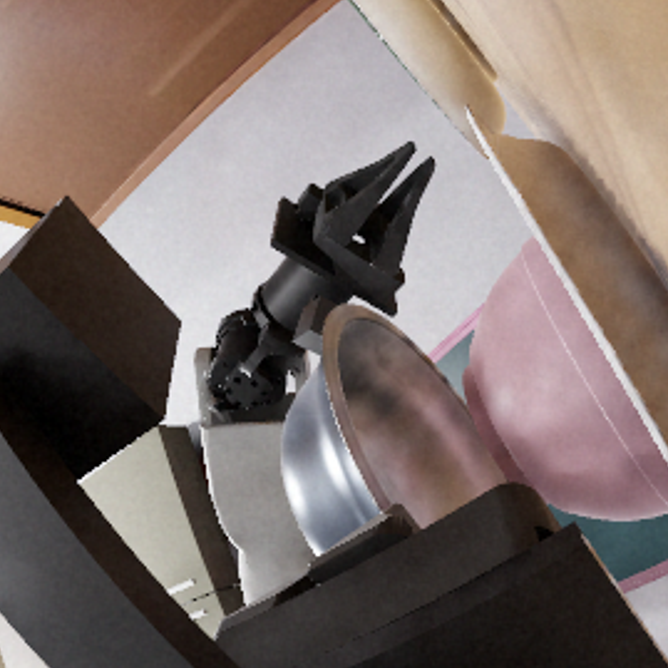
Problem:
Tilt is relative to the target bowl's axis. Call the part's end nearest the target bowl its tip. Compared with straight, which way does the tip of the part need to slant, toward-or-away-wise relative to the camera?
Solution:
Toward the camera
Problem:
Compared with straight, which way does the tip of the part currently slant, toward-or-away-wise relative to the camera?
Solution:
Away from the camera
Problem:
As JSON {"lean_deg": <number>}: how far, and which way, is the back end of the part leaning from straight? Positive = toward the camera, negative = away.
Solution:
{"lean_deg": 4.1}
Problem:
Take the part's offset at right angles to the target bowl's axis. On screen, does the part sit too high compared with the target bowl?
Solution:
Yes
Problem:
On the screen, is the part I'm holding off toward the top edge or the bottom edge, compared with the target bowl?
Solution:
top
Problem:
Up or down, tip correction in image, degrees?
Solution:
Down 1.9°
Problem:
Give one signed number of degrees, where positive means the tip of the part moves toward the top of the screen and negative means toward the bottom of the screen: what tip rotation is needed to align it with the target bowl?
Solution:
-1.9
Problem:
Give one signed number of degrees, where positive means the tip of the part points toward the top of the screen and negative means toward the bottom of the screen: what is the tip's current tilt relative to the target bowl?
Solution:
1.9
